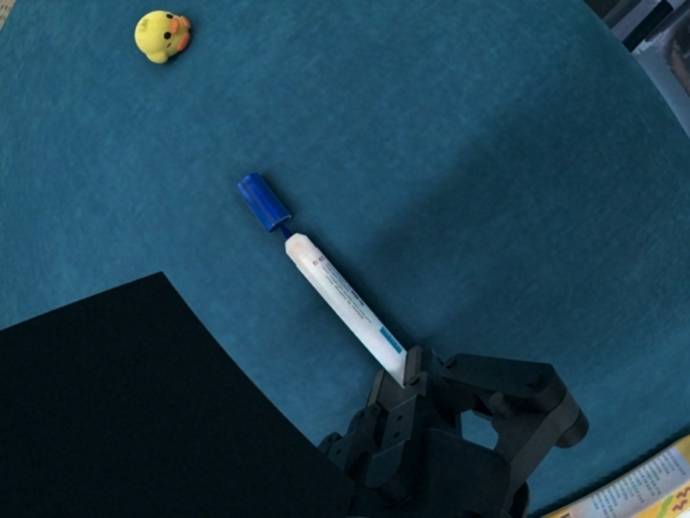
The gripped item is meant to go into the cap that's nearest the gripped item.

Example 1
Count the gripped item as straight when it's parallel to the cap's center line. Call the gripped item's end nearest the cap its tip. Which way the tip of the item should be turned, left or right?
It should be turned to the right.

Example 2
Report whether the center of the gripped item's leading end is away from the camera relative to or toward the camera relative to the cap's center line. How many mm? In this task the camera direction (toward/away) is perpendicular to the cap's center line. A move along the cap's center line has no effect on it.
Unclear from this view: somewhere between 9.0 mm toward and 3.0 mm away. I'd look again from closer, or from another side.

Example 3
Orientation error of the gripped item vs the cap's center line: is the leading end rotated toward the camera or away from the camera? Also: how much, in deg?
away, 1°

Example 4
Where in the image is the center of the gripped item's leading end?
(281, 226)

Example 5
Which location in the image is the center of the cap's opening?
(279, 224)

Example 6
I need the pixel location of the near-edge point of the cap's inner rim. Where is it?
(277, 222)

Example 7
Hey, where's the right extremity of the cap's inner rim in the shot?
(290, 216)

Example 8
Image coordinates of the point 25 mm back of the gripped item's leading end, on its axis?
(312, 263)

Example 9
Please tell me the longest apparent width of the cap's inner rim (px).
26 px

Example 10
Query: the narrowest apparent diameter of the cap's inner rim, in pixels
5 px

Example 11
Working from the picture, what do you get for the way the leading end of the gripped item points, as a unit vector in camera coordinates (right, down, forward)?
[-0.65, -0.76, 0.02]

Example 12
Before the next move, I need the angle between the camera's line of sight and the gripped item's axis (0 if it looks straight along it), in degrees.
78°

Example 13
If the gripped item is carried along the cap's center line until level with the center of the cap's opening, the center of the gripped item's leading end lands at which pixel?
(279, 223)

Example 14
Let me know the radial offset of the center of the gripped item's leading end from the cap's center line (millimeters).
2.0 mm
